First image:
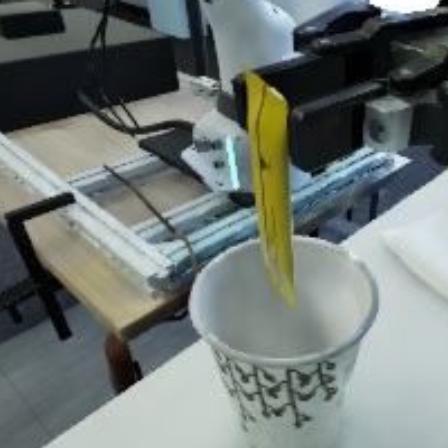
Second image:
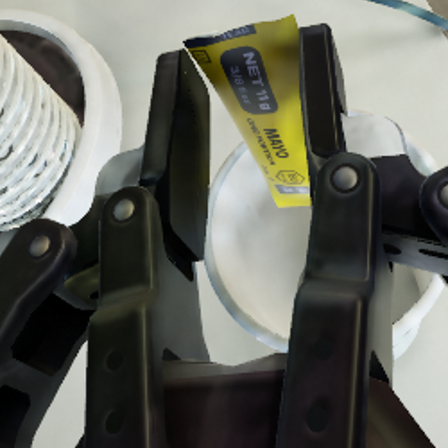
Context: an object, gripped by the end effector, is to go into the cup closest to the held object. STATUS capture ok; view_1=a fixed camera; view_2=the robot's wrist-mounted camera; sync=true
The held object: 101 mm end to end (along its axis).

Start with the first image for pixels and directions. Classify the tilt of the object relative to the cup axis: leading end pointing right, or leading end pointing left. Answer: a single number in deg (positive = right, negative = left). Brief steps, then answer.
Leading end at (279,292)
50 mm back along its center line: (272,205)
If it were straight, that would be at (276,201)
The difference has a component of 3.7 px left
At about 2.51 px/mm, that's 3.7 / 2.51 = 1.5 mm
Its back end leans asin(1.5 / 50) = 2° that way, so its leading end points right
Answer: 2
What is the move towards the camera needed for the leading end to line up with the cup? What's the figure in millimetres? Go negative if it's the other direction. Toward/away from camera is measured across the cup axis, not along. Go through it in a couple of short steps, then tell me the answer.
The first image: leading end at (279,292), cup at (286,289)
The second image: leading end at (318,204), cup at (321,217)
Let g be the gap along the axis, d the offset away from the first image's camera, and s the offset to the right in the first image
s ≈ -3.2 mm
In the first image it looks -1.3 mm out along the axis: 0.74 g + 0.67 d + 0.01 s = -1.3
In the second image it looks 4.2 mm out along the axis: 0.38 g - 0.72 d - 0.58 s = 4.2
Solving: g = 0.8 mm, d = -2.8 mm
Answer: -2.8
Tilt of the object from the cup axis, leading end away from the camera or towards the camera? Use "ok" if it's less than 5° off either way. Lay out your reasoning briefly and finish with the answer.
Leading end at (279,292)
50 mm back along its center line: (272,205)
If it were straight, that would be at (276,201)
The difference has a component of 3.3 px towards the camera
At about 1.3 px/mm, that's 3.3 / 1.3 = 2.5 mm
Its back end leans asin(2.5 / 50) = 3° that way, so its leading end points away from the camera
Answer: ok
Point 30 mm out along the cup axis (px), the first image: (285,238)
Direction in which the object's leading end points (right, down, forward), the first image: [-0.02, 0.77, 0.64]
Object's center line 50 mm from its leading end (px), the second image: (285,132)
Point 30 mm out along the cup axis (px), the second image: (306,181)
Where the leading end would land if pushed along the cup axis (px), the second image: (318,205)
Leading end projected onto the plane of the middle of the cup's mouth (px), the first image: (279,294)
